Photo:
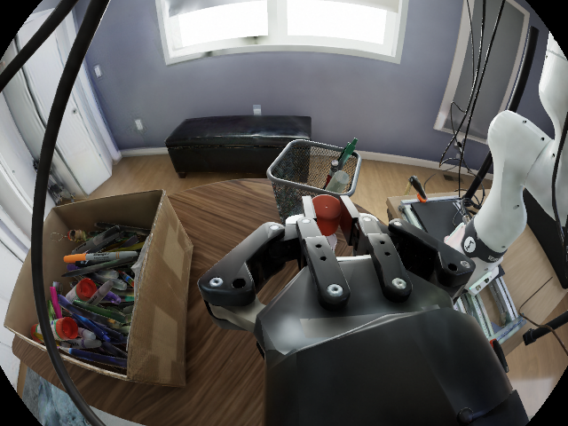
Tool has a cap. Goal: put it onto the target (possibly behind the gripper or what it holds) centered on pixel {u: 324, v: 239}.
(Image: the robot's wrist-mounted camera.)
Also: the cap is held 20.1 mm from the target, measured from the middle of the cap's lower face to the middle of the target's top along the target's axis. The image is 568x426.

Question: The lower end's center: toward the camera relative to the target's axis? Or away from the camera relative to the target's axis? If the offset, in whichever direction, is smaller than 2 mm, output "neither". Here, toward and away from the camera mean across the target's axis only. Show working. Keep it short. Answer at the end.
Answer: Lower end at [322, 223], target at [324, 239]
Gap along the axis ≈ 20.1 mm
Pushed straight on, it lands at [319, 238]
Its miss has a component of 0.0 px away from the camera
Scale that way ≈ 0.9 px/mm
Offset = 0.0 / 0.9 = 0.0 mm
Final answer: neither

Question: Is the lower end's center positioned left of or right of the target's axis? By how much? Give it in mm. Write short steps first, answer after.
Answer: Lower end at [322, 223], target at [324, 239]
Gap along the axis ≈ 20.1 mm
Pushed straight on, it lands at [319, 238]
Its miss has a component of 4.7 px left
Scale that way ≈ 1.12 px/mm
Offset = 4.7 / 1.12 = 4.2 mm
Final answer: Left, 4.2 mm

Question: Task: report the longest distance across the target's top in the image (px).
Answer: 26 px

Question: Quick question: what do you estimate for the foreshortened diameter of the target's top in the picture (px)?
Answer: 21 px

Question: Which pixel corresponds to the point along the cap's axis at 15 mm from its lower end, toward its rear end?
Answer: [325, 211]

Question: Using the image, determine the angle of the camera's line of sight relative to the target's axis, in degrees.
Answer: 37°

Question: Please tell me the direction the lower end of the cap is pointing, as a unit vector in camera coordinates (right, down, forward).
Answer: [0.01, 0.64, 0.77]
